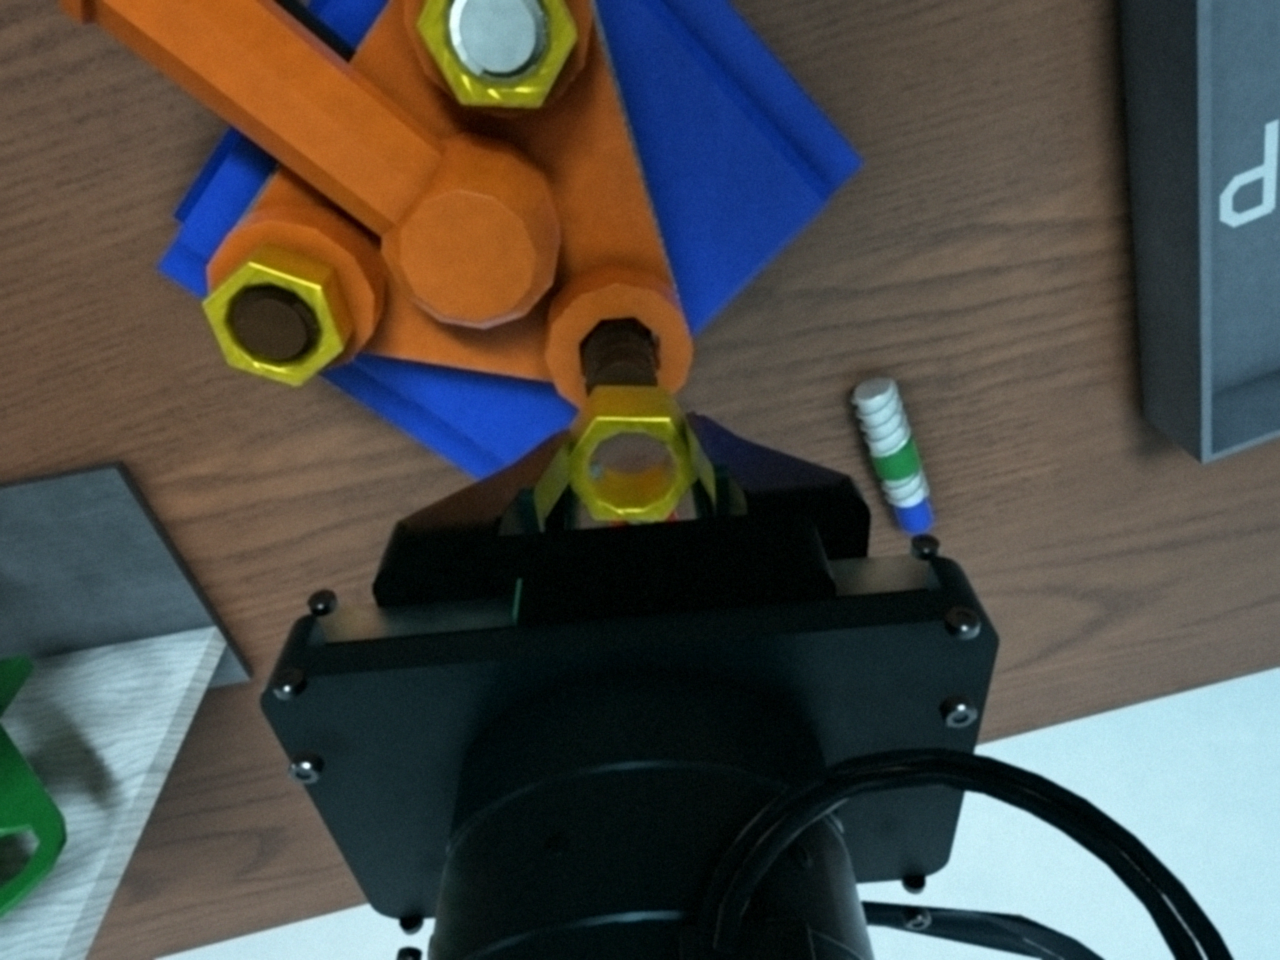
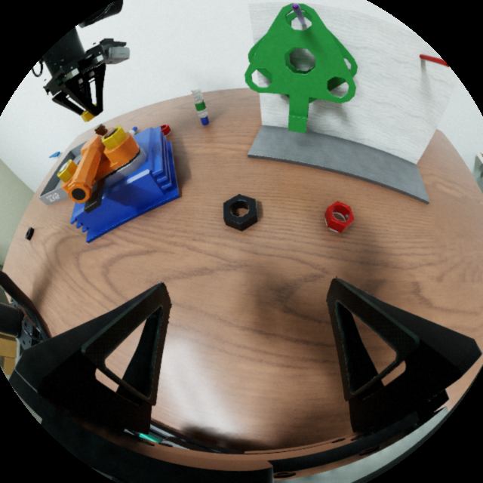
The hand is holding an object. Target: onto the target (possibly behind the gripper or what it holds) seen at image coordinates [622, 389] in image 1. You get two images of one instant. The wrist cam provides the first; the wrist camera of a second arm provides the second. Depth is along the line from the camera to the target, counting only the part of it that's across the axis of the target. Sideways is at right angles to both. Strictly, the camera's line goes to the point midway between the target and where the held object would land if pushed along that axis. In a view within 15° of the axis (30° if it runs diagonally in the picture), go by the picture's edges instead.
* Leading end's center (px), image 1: x=629, y=437
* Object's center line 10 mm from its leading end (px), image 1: x=630, y=458
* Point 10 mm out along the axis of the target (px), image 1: x=625, y=407
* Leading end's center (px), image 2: x=93, y=116
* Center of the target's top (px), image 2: x=97, y=126
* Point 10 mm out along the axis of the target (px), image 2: x=94, y=122
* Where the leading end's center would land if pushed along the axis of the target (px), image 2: x=99, y=125
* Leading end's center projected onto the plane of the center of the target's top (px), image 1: x=623, y=399

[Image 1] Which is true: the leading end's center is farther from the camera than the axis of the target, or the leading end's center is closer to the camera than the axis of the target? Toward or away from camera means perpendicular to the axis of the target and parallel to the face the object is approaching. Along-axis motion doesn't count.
Farther

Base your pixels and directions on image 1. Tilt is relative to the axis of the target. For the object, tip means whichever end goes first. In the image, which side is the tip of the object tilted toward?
Right

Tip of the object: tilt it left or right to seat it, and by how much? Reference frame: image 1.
Left by 4°
